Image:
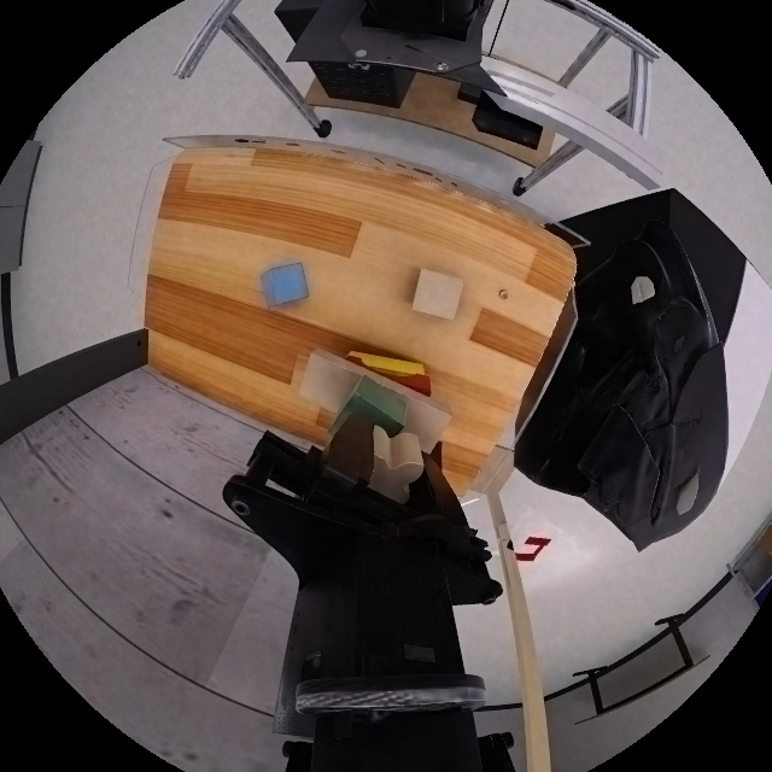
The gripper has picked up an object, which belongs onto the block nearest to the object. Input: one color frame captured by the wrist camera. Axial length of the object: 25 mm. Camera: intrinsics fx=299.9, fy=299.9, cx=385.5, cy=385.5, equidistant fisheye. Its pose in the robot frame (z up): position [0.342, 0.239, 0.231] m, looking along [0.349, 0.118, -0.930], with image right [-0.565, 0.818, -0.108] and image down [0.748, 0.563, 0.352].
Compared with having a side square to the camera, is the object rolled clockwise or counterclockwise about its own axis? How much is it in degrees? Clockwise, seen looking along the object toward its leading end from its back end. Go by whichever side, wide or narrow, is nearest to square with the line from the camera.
Clockwise, 18°
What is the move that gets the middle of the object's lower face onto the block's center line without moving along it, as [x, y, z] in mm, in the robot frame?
[2.6, -11.8, 0.0]
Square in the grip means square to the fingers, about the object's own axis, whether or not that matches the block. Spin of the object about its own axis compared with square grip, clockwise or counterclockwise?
Counterclockwise
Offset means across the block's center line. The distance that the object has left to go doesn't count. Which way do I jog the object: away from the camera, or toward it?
toward
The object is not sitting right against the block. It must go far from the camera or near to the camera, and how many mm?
Near to the camera, by 1.7 mm.
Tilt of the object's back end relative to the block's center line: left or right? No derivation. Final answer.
Right
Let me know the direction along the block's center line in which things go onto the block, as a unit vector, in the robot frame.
[0.00, 0.00, -1.00]
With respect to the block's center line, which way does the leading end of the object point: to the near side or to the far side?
Far side
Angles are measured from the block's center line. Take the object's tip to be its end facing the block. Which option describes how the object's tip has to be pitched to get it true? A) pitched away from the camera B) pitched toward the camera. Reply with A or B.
B
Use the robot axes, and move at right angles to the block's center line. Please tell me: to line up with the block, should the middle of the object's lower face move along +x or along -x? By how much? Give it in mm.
+x, 2.6 mm
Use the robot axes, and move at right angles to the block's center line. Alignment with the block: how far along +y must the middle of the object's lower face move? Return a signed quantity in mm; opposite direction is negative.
-11.8
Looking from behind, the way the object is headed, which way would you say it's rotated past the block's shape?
Counterclockwise.
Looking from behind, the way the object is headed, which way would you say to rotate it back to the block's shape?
Clockwise.
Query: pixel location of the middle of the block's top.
(364, 431)
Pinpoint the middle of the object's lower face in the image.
(385, 450)
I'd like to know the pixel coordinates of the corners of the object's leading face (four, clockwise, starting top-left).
(367, 421), (418, 434), (401, 475), (353, 464)
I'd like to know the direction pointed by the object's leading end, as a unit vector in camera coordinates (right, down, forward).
[-0.02, -0.34, 0.94]
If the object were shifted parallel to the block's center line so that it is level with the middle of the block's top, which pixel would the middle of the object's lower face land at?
(387, 440)
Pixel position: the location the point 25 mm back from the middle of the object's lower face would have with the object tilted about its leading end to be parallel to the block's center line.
(378, 483)
